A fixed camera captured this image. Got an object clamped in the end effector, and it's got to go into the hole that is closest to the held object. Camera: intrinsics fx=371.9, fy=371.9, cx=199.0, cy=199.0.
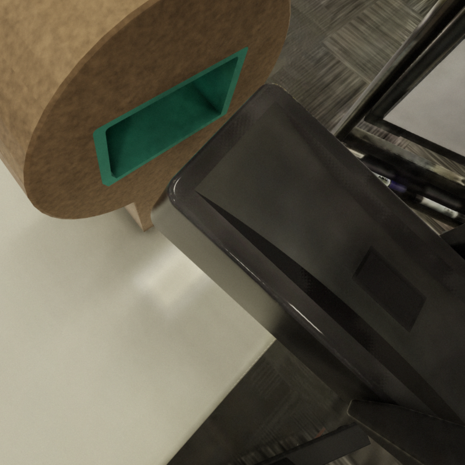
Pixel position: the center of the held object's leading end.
[204, 148]

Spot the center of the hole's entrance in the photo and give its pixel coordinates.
[173, 120]

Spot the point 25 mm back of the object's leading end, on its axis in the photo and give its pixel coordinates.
[266, 205]

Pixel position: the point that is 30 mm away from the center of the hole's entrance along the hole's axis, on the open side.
[233, 188]

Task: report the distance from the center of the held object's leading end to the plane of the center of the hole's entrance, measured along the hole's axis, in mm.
16.7

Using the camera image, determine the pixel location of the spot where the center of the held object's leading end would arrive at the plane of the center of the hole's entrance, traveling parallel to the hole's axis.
[169, 108]

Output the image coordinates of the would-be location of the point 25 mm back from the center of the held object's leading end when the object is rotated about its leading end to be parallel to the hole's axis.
[260, 212]

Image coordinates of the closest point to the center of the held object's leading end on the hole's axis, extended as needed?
[206, 157]

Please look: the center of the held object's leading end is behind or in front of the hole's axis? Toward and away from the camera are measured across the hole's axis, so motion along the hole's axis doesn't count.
in front

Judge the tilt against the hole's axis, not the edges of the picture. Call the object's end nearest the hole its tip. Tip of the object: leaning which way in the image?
Left

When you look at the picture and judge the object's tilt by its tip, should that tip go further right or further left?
The tip should go further right.

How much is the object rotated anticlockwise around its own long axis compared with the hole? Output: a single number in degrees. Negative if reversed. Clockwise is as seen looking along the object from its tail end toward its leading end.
0

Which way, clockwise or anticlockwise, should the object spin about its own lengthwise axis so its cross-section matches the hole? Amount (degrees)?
0°

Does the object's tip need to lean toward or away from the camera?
It needs to lean away from the camera.

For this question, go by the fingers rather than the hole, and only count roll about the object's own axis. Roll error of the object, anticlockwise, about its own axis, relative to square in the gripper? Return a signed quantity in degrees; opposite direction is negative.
9
